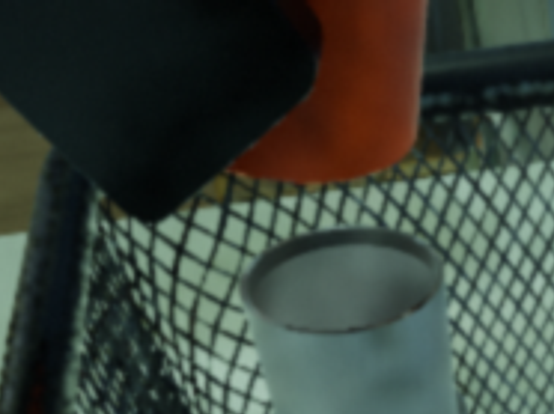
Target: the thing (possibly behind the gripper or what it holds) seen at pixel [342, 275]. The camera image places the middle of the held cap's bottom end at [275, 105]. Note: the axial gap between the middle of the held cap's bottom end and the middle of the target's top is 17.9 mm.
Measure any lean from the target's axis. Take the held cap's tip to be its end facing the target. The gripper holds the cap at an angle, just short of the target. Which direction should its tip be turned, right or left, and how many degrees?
Right, 12 degrees
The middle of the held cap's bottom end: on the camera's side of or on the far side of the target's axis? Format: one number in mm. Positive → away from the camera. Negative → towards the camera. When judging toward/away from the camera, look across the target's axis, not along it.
-2.1
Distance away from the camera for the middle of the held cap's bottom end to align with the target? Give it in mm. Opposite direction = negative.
2.1
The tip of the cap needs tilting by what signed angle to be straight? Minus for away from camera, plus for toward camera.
+6°
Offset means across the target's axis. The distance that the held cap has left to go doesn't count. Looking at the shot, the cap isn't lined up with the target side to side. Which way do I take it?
Right
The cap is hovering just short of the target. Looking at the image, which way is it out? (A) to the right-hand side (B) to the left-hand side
B
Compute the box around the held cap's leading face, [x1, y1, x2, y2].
[122, 36, 416, 185]
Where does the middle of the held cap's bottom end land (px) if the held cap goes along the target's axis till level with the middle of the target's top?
[316, 288]
